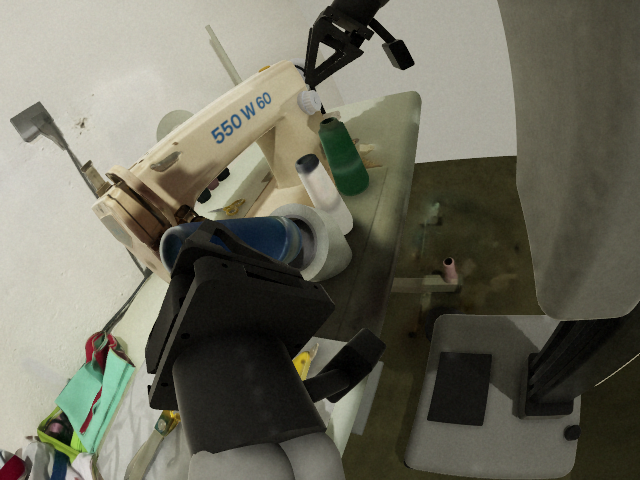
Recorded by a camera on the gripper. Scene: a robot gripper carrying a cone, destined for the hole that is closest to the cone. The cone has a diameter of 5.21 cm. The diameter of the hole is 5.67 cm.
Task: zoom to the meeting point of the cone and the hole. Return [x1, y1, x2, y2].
[120, 160, 340, 380]
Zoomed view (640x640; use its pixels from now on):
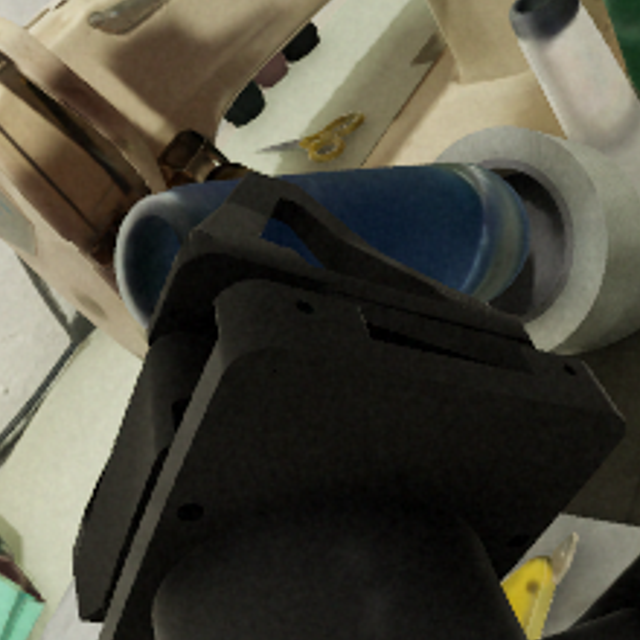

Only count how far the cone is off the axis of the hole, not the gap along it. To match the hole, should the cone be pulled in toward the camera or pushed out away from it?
Pulled in

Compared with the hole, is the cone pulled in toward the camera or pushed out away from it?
Pushed out

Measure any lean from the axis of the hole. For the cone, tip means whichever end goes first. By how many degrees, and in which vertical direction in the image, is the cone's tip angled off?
4° up

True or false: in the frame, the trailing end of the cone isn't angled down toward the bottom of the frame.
False

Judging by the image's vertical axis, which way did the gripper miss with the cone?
Up

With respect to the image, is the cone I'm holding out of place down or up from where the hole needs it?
up

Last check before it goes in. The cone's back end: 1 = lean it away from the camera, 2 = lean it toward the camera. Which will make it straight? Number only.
1

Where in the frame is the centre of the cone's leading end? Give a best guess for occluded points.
[474, 233]

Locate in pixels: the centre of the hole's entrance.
[497, 243]

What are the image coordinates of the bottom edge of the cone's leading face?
[475, 295]

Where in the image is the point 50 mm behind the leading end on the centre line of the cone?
[397, 241]

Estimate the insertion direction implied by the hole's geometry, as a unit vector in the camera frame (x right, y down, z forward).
[0.42, 0.02, 0.91]

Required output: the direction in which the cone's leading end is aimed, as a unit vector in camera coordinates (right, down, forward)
[0.37, -0.05, 0.93]

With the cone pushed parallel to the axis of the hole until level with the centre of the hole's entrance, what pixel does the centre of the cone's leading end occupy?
[481, 233]
